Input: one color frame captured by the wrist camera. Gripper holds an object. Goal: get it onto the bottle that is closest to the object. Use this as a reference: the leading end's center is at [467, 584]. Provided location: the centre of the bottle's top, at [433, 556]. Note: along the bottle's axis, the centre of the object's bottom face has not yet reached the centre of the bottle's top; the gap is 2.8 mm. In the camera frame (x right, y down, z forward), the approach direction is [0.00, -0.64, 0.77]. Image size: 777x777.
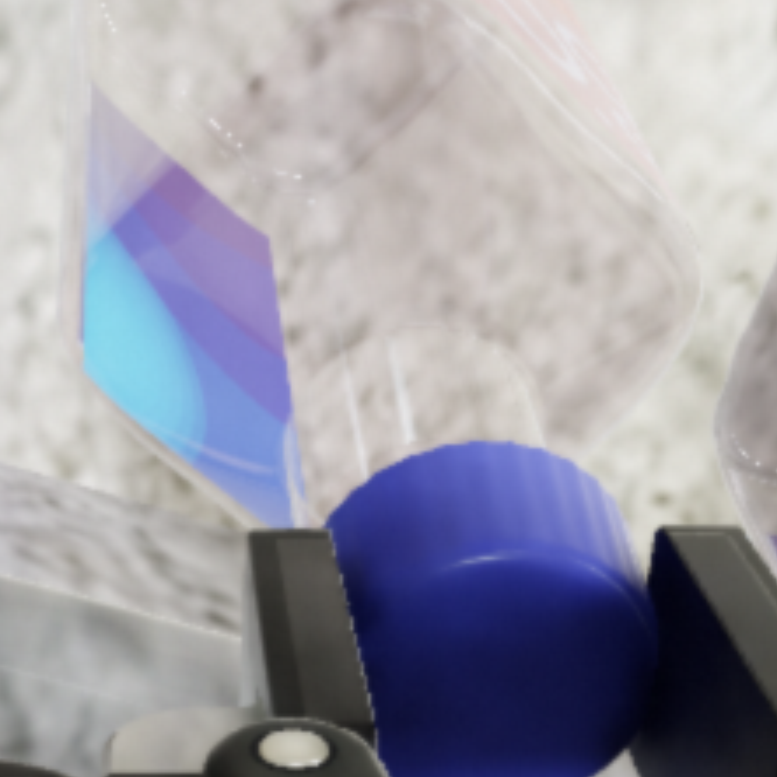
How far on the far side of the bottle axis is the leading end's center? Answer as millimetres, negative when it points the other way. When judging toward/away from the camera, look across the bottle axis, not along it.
2
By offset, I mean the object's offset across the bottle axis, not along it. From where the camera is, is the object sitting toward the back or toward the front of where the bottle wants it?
back
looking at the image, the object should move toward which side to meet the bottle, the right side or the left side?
the left side
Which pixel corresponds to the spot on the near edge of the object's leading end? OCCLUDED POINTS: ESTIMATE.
[435, 446]
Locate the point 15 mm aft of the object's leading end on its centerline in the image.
[490, 681]
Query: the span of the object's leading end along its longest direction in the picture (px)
336 px
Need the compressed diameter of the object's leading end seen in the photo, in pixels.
267 px
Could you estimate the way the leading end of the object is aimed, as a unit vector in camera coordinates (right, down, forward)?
[0.00, -0.64, 0.77]
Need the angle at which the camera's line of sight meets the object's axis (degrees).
36°
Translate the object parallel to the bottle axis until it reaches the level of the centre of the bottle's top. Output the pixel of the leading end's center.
[463, 567]
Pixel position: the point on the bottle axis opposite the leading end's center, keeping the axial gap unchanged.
[437, 573]
